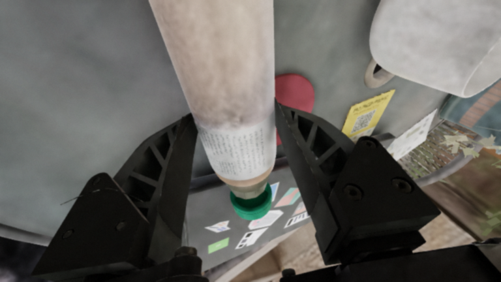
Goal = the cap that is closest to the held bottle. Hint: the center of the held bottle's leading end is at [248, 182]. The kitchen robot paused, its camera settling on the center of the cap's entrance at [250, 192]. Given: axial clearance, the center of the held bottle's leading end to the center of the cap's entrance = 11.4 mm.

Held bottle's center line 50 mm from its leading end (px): [240, 143]
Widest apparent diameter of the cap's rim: 35 px
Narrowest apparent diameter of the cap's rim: 30 px
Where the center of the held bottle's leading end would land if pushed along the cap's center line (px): [249, 189]
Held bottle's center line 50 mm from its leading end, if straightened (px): [240, 141]

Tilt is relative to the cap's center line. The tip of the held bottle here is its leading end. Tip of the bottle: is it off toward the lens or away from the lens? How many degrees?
Away from the lens, 2.8°

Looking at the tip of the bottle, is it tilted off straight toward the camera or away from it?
Away

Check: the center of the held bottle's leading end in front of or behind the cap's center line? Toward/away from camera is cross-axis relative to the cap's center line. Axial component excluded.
Behind

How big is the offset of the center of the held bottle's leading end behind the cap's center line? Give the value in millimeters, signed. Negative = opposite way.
2.9
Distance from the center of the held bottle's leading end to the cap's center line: 2.9 mm
